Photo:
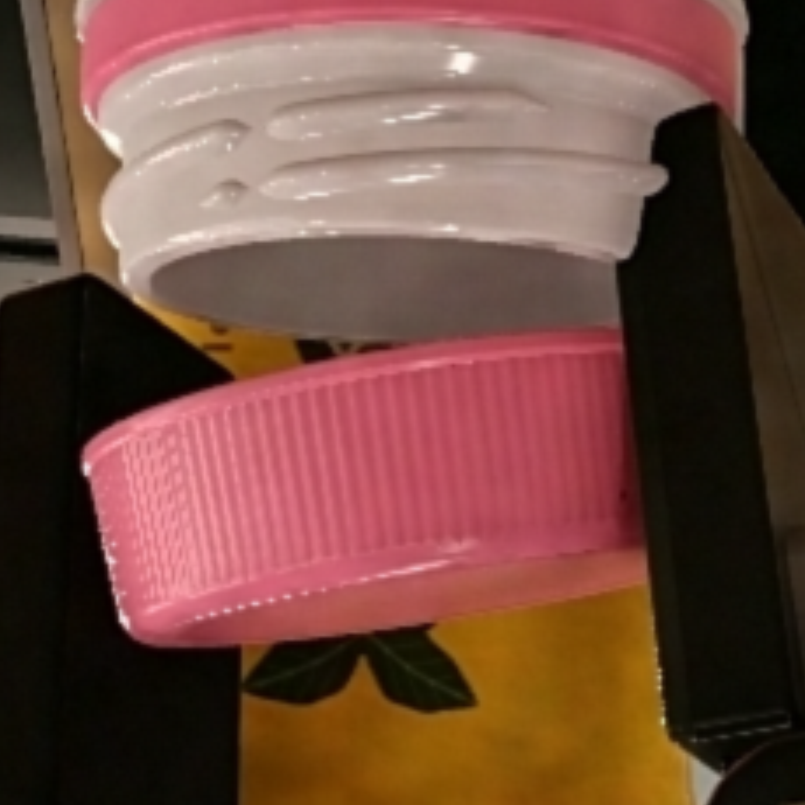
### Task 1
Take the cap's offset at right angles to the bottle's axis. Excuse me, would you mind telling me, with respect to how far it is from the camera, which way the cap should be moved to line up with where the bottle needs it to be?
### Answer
Nearer the camera
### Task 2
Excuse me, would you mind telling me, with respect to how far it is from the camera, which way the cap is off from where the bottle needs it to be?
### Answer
Too far from the camera
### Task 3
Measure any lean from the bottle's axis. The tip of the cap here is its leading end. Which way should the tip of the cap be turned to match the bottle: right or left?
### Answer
Right
